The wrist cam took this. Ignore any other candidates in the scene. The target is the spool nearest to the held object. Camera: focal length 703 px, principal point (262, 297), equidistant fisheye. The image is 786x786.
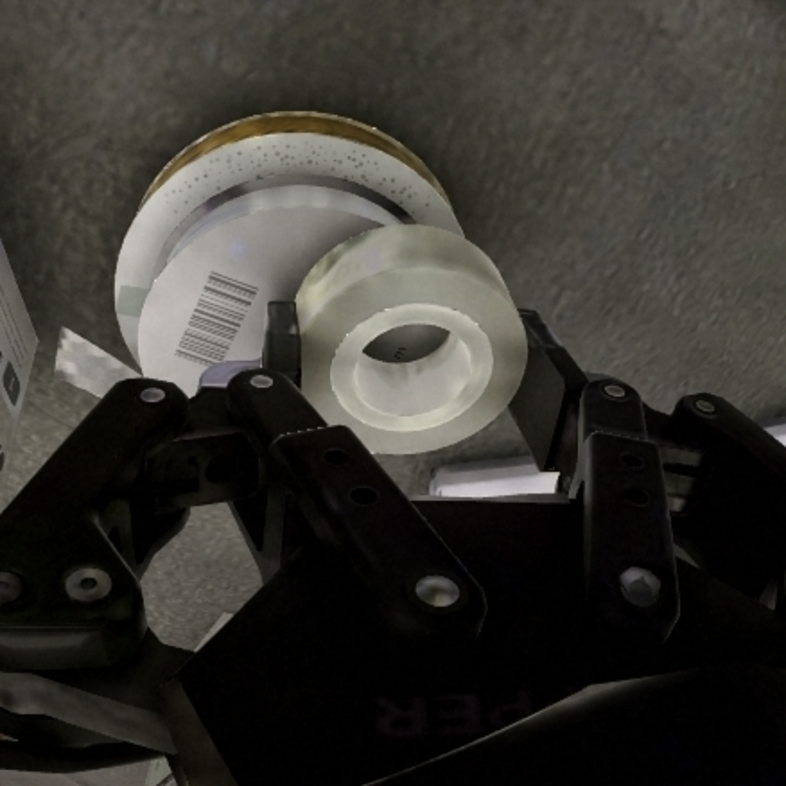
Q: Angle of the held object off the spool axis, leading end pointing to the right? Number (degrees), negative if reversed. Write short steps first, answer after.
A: Leading end at (397, 321)
10 mm back along its center line: (402, 345)
If it were straight, that would be at (402, 345)
The difference has a component of 0.4 px to the left
At about 4.28 px/mm, that's 0.4 / 4.28 = 0.1 mm
Its back end leans asin(0.1 / 10) = 1° that way, so its leading end points to the right
So: 1
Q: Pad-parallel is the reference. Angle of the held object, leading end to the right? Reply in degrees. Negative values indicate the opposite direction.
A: 0
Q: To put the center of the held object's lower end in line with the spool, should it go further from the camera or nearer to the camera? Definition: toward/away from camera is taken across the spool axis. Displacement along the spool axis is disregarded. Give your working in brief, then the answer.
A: Leading end at (397, 321), spool at (300, 356)
Gap along the axis ≈ 0.9 mm
Pushed straight on, it lands at (396, 319)
Its miss has a component of 24.9 px nearer to the camera
Scale that way ≈ 3.26 px/mm
Offset = 24.9 / 3.26 = 7.6 mm
So: Further
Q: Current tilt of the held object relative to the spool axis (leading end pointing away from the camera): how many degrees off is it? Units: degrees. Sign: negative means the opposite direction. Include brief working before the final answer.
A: Leading end at (397, 321)
10 mm back along its center line: (402, 345)
If it were straight, that would be at (402, 345)
The difference has a component of 0.3 px further from the camera
At about 3.43 px/mm, that's 0.3 / 3.43 = 0.1 mm
Its back end leans asin(0.1 / 10) = 1° that way, so its leading end points nearer to the camera
So: -1
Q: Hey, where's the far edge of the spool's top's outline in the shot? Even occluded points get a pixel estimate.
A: (320, 468)
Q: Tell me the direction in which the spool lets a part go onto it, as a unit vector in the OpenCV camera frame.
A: [0.02, -0.54, 0.84]
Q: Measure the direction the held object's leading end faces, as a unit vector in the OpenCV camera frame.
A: [0.03, -0.55, 0.84]
